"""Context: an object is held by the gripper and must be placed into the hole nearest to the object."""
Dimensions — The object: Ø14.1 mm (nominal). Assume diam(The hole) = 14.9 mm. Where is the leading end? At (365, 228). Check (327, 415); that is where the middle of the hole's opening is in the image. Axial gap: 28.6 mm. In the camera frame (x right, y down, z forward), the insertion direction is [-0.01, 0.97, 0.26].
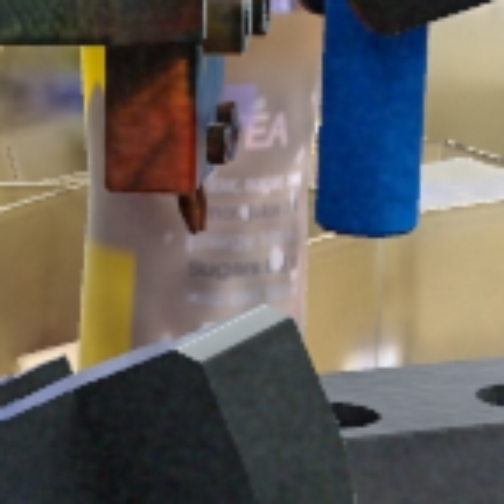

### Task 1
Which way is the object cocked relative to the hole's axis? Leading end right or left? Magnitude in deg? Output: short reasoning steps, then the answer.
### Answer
Leading end at (365, 228)
20 mm back along its center line: (373, 83)
If it were straight, that would be at (370, 83)
The difference has a component of 2.9 px right
At about 7.42 px/mm, that's 2.9 / 7.42 = 0.4 mm
Its upper end leans asin(0.4 / 20) = 1° that way, so its leading end points left
Answer: 1° left

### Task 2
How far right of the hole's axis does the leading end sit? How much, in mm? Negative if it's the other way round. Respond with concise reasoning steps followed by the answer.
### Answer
Leading end at (365, 228), hole at (327, 415)
Gap along the axis ≈ 28.6 mm
Pushed straight in, it lands at (359, 429)
Its miss has a component of 32.6 px right
Scale that way ≈ 7.16 px/mm
Offset = 32.6 / 7.16 = 4.6 mm
Answer: 4.6

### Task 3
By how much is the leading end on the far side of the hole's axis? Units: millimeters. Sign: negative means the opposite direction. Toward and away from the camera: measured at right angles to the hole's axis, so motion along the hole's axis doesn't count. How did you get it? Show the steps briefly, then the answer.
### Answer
Leading end at (365, 228), hole at (327, 415)
Gap along the axis ≈ 28.6 mm
Pushed straight in, it lands at (359, 429)
Its miss has a component of 13.5 px towards the camera
Scale that way ≈ 1.85 px/mm
Offset = 13.5 / 1.85 = 7.3 mm
Answer: -7.3
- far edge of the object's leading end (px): (365, 218)
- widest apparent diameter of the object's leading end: 104 px
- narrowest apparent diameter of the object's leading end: 21 px
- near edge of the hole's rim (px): (326, 429)
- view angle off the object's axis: 78°
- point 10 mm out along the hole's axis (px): (329, 346)
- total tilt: 1°
